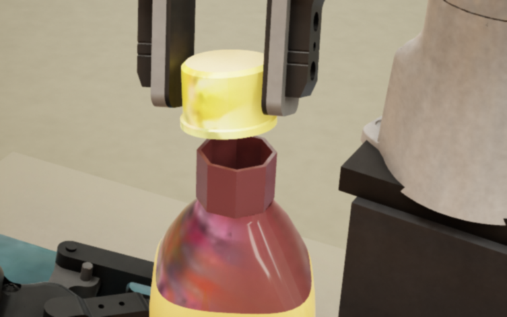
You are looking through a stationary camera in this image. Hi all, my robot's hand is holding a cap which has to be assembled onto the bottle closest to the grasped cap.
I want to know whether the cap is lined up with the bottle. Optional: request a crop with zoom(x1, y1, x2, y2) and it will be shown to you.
zoom(120, 10, 320, 210)
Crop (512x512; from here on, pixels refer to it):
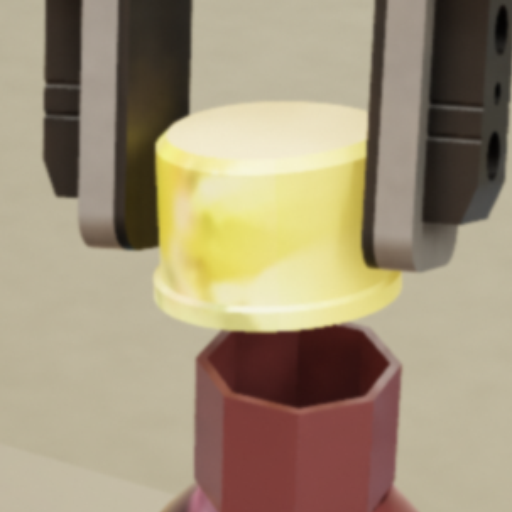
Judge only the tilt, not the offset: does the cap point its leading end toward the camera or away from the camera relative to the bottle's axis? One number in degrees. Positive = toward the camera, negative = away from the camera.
+9
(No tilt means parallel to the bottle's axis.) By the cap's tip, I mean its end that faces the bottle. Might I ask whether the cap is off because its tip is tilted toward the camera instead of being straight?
Yes
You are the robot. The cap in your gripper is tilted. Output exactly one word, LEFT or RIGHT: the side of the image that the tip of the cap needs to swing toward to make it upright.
LEFT
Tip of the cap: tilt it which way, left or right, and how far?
4° to the left
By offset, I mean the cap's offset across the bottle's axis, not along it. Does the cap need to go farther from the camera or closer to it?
Closer to the camera, by 1 mm.
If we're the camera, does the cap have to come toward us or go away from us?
toward us
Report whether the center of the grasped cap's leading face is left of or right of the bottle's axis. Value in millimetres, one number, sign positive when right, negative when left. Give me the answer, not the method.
-3
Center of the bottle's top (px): [298, 359]
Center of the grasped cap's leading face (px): [278, 291]
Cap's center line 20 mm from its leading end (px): [271, 148]
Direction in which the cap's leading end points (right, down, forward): [0.03, 0.92, 0.38]
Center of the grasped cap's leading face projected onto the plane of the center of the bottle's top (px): [275, 355]
